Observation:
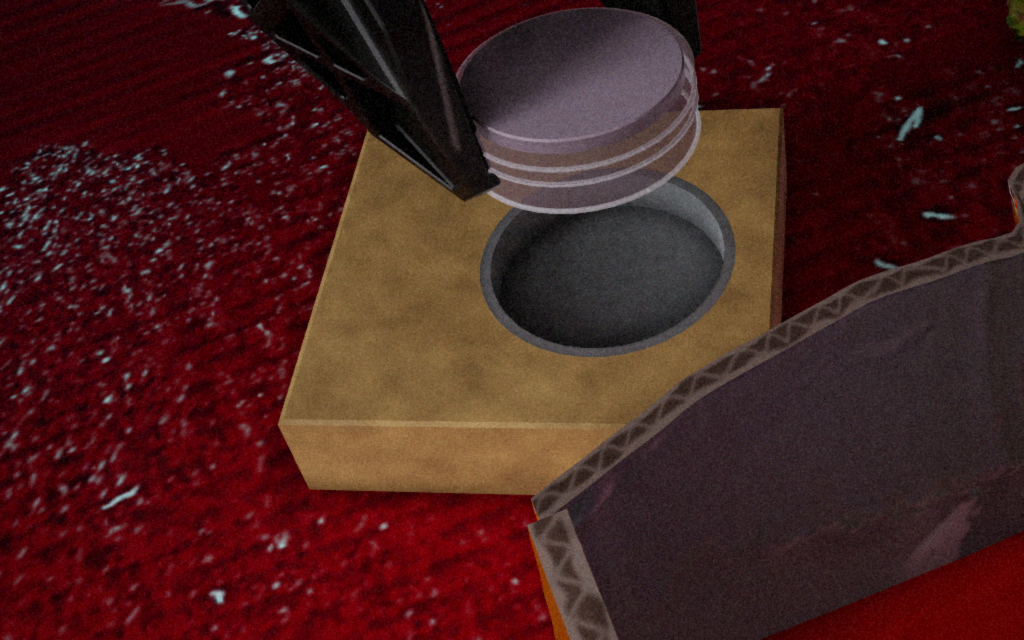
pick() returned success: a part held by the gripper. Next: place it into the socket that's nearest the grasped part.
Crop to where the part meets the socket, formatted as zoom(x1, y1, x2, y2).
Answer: zoom(400, 0, 880, 480)
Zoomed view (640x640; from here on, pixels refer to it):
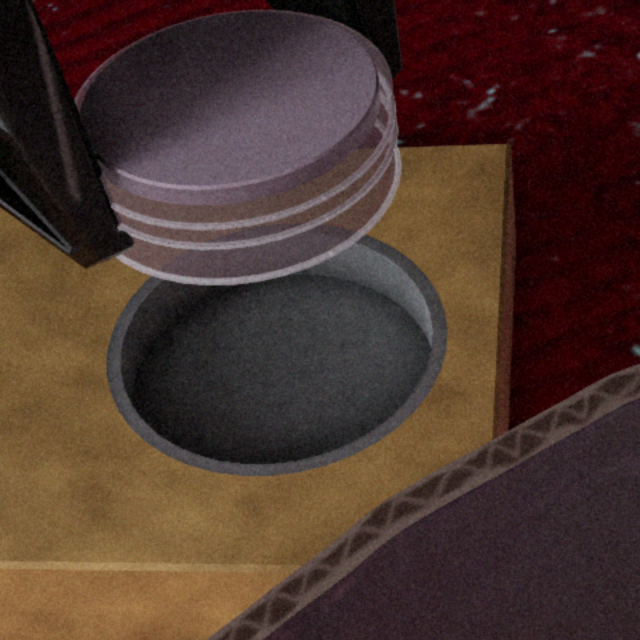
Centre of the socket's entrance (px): (274, 342)
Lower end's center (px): (242, 187)
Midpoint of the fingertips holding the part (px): (244, 180)
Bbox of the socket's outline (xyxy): [120, 233, 432, 464]
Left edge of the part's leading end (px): (87, 215)
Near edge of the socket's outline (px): (296, 460)
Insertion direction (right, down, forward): [0.17, 0.65, 0.74]
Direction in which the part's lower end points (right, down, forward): [0.17, 0.71, 0.68]
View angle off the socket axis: 44°
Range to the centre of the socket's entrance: 26.0 cm
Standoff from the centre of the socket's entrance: 28.4 mm
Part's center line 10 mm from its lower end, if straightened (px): (230, 123)
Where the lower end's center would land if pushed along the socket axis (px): (273, 346)

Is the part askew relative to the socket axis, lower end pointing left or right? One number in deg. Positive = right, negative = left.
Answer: -1

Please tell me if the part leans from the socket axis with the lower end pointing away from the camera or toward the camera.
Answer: Toward
